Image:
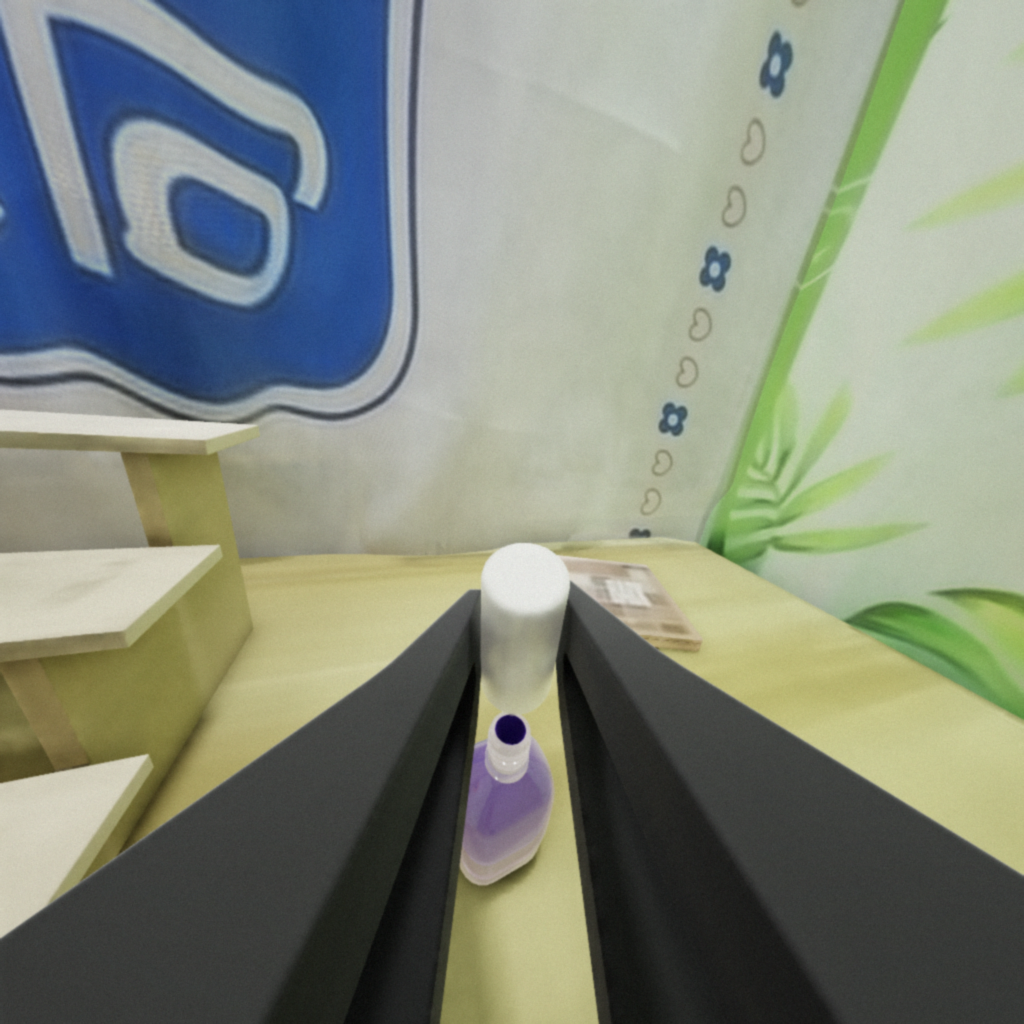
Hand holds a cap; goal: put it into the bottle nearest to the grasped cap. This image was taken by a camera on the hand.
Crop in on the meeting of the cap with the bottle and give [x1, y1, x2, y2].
[390, 600, 590, 800]
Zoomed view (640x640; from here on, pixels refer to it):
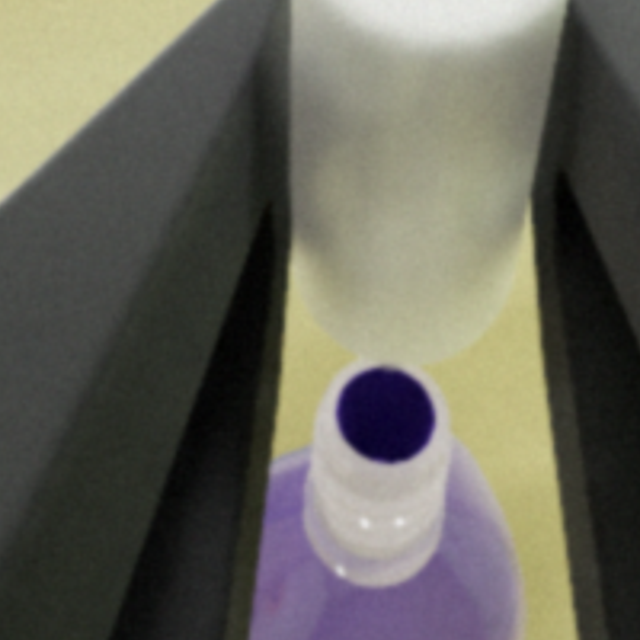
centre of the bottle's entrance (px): (385, 412)
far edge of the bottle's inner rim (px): (391, 367)
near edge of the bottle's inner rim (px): (379, 461)
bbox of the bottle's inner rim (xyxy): [337, 367, 434, 461]
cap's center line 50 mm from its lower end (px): (417, 98)
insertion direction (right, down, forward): [-0.10, 0.94, 0.33]
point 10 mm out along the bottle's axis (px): (396, 332)
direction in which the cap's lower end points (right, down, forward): [-0.03, 0.73, 0.68]
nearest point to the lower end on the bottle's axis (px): (389, 384)
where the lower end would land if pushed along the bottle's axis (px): (388, 380)

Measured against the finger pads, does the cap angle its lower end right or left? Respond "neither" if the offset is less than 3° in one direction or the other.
neither

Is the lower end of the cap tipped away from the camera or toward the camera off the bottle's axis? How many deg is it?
away, 24°

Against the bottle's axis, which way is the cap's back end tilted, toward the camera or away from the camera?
toward

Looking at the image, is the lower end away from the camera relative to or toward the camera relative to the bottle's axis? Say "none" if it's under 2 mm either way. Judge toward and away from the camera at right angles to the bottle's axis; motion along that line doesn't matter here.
away

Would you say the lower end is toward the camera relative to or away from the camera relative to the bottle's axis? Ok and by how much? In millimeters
away, 3.2 mm
